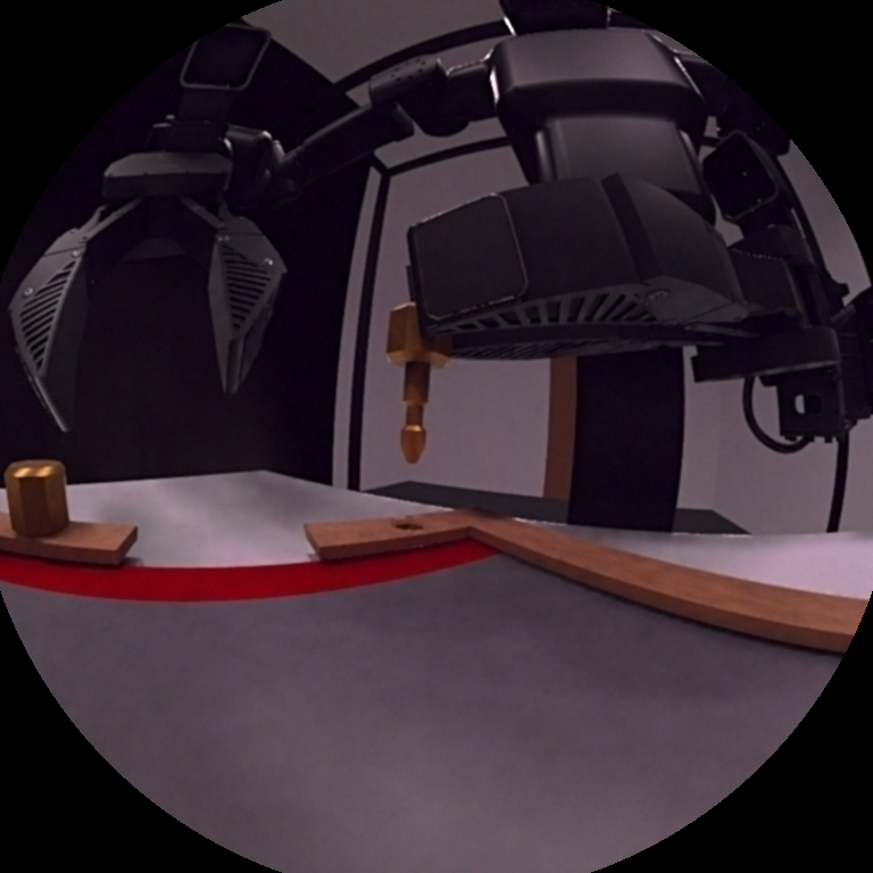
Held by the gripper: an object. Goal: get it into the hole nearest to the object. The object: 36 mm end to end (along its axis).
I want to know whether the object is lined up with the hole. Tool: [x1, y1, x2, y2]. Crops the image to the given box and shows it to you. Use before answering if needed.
[270, 330, 520, 580]
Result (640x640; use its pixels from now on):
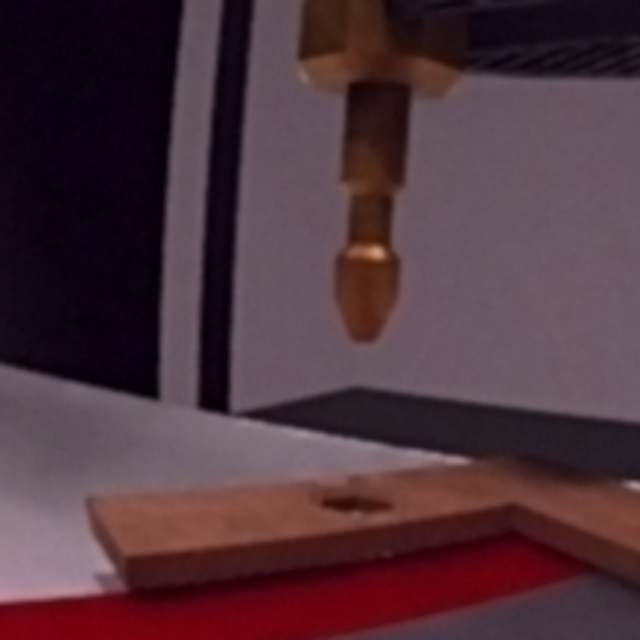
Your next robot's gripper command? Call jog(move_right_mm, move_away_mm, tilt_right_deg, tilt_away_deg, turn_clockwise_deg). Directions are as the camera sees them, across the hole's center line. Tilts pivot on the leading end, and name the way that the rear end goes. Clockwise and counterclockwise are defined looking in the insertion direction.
jog(0.1, 0.0, 0, -1, 0)
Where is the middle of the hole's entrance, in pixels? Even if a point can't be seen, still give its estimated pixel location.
(357, 498)
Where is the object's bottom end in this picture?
(363, 342)
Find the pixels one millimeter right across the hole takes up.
10.7
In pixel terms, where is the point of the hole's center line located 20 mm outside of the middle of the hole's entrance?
(366, 286)
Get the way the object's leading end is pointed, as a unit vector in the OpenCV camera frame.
[-0.06, 1.00, 0.00]
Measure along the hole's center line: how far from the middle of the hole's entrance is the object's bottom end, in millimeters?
14.9 mm
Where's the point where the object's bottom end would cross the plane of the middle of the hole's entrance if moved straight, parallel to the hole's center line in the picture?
(356, 498)
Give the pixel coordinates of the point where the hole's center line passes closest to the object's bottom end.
(364, 342)
